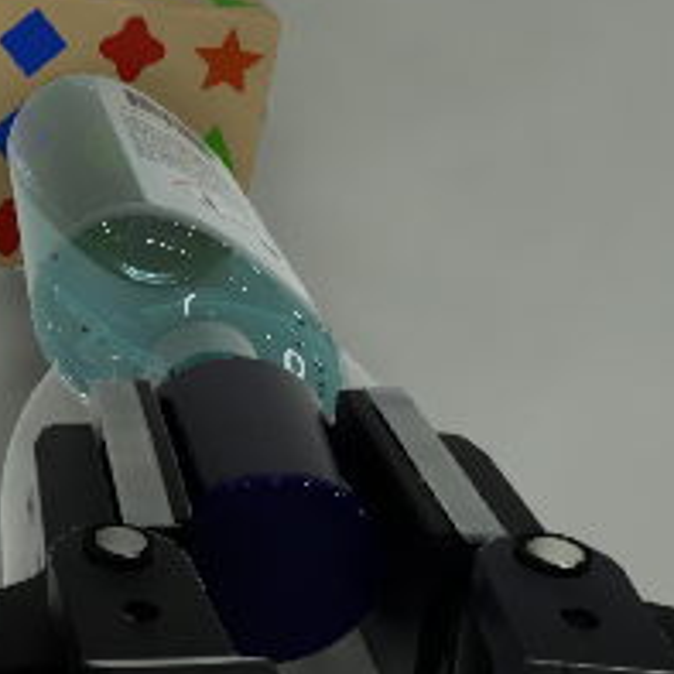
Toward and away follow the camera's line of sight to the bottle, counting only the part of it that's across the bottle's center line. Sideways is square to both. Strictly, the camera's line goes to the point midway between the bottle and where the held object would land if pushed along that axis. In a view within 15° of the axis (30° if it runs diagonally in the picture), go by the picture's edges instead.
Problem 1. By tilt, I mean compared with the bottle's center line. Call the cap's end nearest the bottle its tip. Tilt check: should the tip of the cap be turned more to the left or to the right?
left

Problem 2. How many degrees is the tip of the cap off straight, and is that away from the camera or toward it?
4°, toward the camera

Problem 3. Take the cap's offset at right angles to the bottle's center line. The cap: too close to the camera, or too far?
Too close
